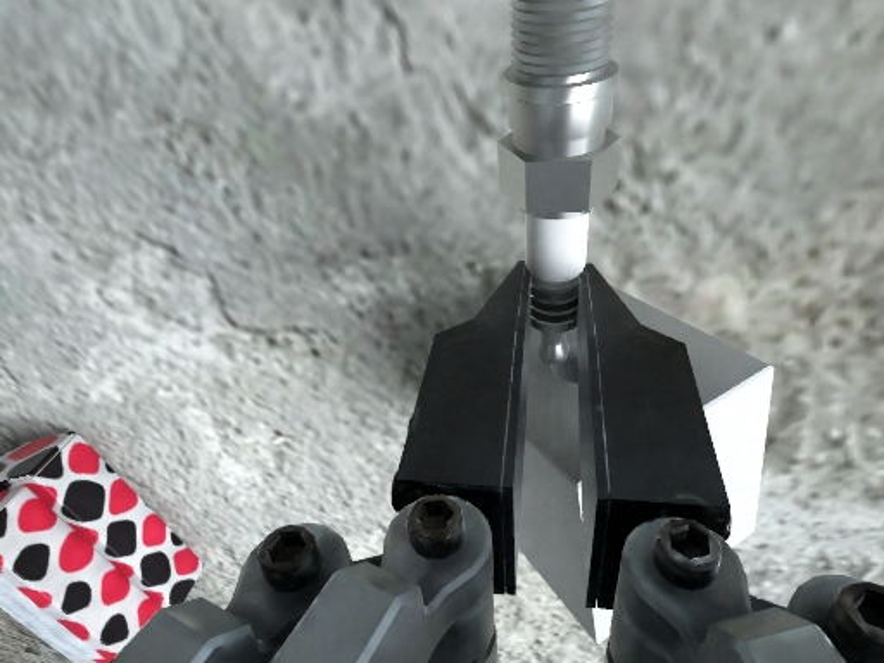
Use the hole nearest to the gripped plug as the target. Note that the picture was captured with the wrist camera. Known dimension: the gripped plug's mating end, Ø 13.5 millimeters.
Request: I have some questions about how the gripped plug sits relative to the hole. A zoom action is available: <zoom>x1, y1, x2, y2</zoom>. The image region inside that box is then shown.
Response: <zoom>380, 100, 750, 470</zoom>
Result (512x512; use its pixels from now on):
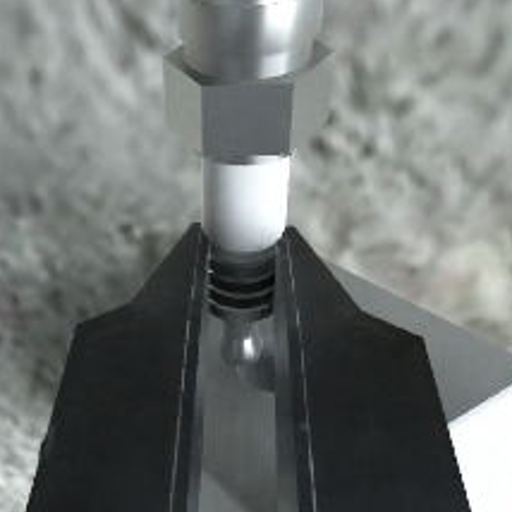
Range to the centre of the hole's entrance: 12.5 cm
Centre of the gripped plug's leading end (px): (239, 353)
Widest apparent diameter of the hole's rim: 105 px
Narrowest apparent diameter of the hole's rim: 63 px
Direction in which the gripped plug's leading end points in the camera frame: [0.10, 0.77, 0.63]
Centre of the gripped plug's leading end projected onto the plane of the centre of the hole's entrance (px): (243, 377)
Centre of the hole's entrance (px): (287, 360)
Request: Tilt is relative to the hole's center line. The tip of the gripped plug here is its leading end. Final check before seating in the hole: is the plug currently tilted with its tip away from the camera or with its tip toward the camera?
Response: It is tilted with its tip 5° away from the camera.
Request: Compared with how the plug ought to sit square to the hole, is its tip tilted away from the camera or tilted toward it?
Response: Away from the camera
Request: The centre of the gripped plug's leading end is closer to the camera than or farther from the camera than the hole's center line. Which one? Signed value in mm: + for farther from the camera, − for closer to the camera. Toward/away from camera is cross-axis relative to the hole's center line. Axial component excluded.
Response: -3
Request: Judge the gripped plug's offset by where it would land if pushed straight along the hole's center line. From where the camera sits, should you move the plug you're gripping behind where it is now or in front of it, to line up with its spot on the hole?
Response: Behind
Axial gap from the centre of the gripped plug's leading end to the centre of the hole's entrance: 4 mm
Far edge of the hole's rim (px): (283, 330)
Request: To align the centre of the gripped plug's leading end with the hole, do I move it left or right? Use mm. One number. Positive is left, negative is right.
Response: -7
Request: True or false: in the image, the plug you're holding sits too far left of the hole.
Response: True
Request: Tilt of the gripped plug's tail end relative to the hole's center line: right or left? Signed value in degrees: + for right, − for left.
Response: 7
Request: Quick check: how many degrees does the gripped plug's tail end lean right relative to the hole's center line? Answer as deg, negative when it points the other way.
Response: 7
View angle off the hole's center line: 52°
